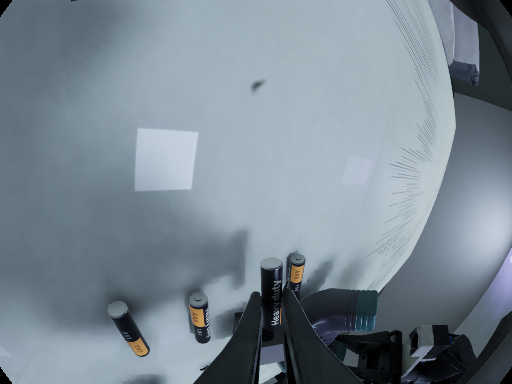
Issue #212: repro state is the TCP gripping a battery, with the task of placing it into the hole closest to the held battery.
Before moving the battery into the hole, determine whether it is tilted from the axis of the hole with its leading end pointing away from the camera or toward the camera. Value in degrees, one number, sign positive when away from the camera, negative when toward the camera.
-4

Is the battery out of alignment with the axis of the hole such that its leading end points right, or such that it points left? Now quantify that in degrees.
right, 11°

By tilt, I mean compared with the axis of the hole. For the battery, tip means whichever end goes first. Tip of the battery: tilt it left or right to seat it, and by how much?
Left by 11°

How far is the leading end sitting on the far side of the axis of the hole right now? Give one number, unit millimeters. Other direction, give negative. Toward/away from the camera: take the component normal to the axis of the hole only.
-5.1

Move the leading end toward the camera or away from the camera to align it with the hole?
away
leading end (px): [271, 325]
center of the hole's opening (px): [265, 334]
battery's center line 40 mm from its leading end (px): [271, 270]
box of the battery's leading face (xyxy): [262, 319, 280, 332]
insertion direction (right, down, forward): [-0.13, 0.92, 0.37]
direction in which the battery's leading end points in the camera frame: [0.04, 0.97, 0.26]
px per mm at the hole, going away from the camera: 1.3
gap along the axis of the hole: 19.4 mm
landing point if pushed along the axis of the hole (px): [265, 341]
